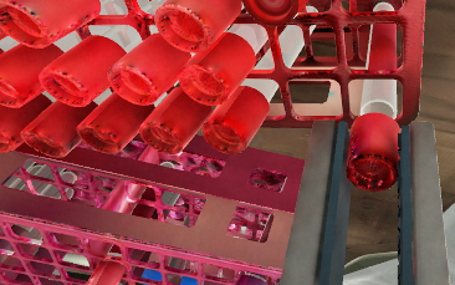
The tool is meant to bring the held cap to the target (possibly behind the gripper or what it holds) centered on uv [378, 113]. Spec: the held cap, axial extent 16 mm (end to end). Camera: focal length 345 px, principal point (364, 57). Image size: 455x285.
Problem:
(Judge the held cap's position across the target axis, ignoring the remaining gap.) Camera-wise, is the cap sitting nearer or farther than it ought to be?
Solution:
farther

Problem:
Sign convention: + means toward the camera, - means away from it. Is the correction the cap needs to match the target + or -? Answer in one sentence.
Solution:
The correction is +.
